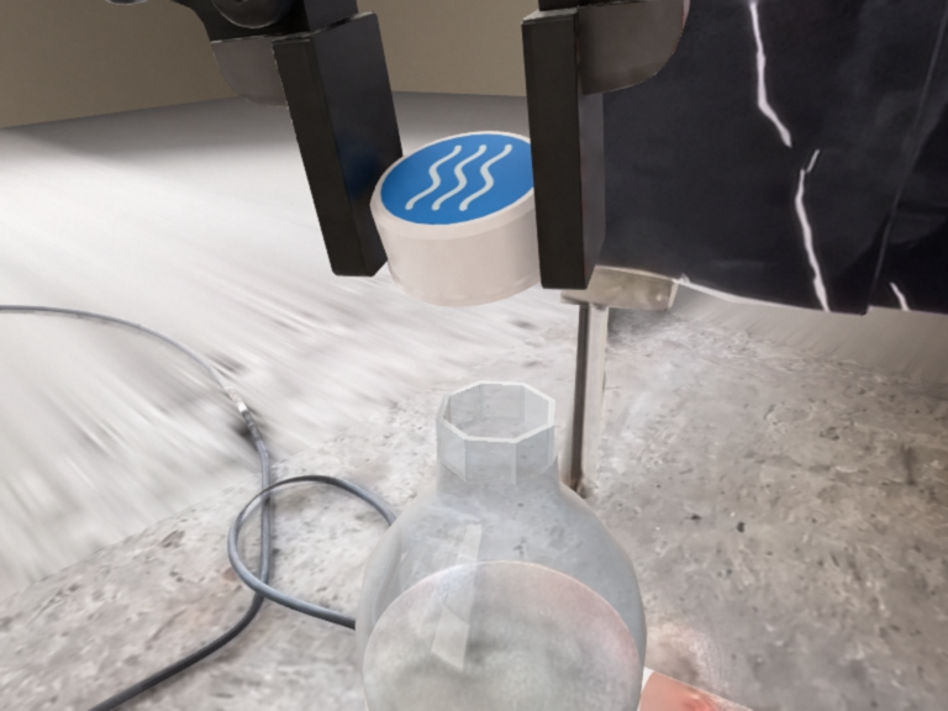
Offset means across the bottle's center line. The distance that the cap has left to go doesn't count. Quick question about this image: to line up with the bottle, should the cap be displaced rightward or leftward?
It should be displaced rightward.

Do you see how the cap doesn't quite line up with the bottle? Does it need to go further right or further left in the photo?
It needs to go further right.

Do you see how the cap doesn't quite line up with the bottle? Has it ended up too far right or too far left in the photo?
It's ended up too far left.

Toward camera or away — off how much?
8.5 mm toward the camera.

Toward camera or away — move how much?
8.5 mm away from the camera.

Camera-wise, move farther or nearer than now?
Farther

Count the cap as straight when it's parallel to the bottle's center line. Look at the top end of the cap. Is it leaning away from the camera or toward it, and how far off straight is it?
Toward the camera, 18 degrees

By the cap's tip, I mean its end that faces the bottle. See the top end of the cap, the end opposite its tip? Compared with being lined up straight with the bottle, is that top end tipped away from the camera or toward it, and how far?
Toward the camera, 18 degrees.

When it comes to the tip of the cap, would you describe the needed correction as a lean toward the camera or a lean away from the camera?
Toward

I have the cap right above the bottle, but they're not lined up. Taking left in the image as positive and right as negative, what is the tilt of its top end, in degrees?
10°

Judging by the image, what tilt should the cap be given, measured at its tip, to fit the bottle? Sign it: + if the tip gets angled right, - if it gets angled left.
-10°
